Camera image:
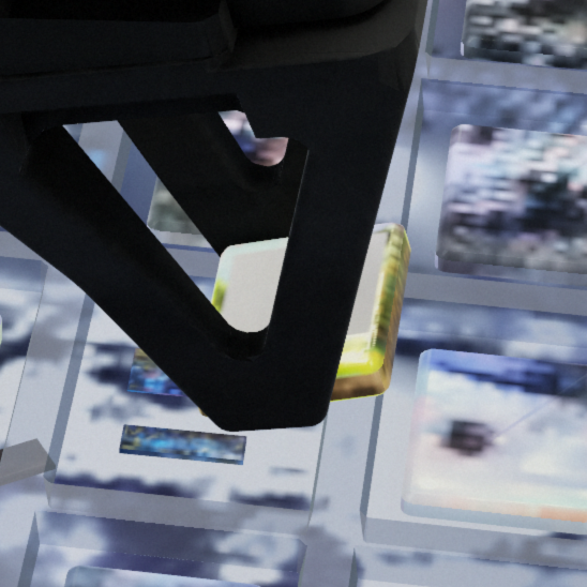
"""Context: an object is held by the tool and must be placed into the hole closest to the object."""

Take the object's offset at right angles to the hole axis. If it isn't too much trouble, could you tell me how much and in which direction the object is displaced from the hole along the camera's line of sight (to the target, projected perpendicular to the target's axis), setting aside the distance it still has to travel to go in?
1.5 mm toward the camera

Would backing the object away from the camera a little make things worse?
No

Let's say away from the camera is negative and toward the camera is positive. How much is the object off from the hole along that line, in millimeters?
+1.5 mm

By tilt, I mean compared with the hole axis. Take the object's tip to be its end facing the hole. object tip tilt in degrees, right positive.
17.7

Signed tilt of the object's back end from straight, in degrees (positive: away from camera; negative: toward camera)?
+2.3°

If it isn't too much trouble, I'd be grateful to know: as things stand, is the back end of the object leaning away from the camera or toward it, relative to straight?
Away

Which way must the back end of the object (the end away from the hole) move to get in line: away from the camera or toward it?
Toward it

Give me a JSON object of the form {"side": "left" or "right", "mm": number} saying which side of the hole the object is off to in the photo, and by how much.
{"side": "right", "mm": 14.6}
